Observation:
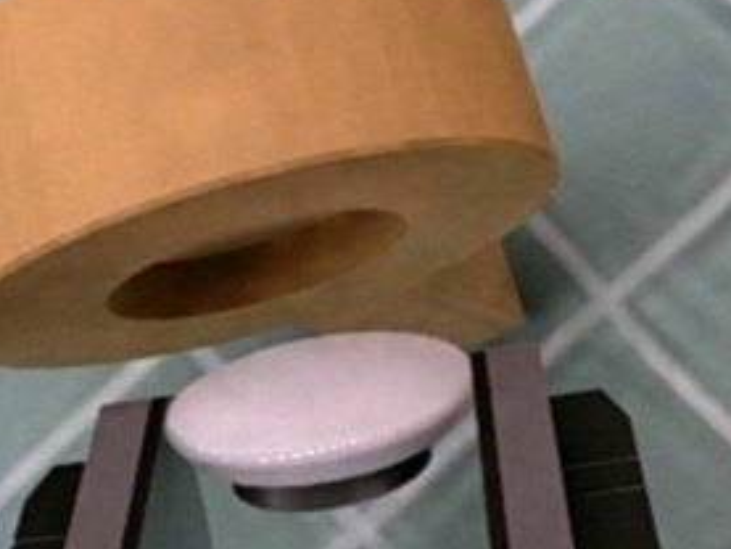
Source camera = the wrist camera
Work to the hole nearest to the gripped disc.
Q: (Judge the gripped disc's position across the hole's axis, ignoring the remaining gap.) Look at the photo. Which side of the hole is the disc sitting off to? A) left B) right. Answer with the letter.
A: B
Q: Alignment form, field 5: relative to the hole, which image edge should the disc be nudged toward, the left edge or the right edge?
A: Left edge
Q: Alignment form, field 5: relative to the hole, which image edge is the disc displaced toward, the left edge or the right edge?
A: Right edge
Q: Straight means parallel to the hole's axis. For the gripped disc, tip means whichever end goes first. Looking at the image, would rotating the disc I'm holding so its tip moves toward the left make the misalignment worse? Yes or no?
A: No
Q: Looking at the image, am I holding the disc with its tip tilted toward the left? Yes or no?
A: No
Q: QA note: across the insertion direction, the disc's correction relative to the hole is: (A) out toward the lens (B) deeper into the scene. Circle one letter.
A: B
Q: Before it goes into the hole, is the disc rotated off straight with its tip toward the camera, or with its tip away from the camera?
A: It's rotated with its tip toward the camera.
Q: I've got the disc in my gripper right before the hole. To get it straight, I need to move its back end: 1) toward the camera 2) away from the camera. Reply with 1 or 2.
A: 1
